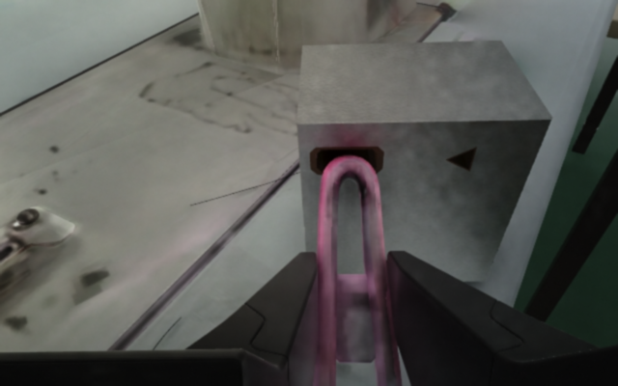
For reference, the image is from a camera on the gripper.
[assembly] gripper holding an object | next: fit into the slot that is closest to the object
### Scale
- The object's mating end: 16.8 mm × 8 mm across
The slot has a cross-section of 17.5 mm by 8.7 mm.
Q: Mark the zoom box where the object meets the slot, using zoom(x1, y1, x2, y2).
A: zoom(220, 50, 550, 380)
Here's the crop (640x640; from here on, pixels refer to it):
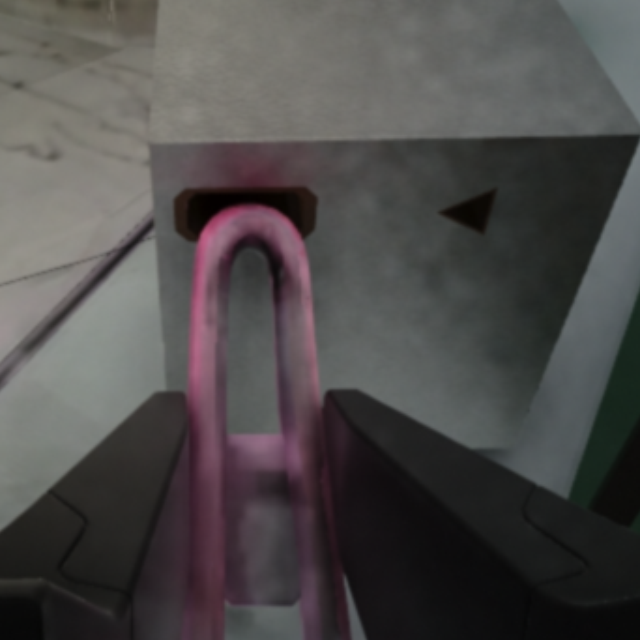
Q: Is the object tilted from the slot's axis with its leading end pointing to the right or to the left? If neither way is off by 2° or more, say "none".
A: none
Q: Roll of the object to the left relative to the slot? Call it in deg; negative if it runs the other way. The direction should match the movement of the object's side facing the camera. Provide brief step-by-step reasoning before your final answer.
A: Across its leading end, its midline runs from (219, 211) to (277, 211)
Matched to the slot, that would run from (219, 212) to (277, 211)
So it's rolled about 1° to the right
=> -1
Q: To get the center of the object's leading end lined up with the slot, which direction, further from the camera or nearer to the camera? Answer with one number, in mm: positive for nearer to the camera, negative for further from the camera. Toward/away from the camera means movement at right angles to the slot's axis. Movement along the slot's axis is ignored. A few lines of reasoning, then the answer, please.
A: Leading end at (248, 211), slot at (245, 215)
Gap along the axis ≈ 1.3 mm
Pushed straight in, it lands at (247, 206)
Its miss has a component of 9.1 px nearer to the camera
Scale that way ≈ 5.2 px/mm
Offset = 9.1 / 5.2 = 1.7 mm
=> -1.7
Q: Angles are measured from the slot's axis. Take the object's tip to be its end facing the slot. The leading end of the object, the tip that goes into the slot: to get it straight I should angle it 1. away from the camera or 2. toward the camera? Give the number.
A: 1
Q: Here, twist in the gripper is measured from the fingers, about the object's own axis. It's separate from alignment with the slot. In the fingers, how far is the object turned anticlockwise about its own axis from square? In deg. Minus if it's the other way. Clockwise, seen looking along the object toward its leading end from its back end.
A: 1
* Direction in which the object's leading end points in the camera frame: [0.01, -0.89, 0.45]
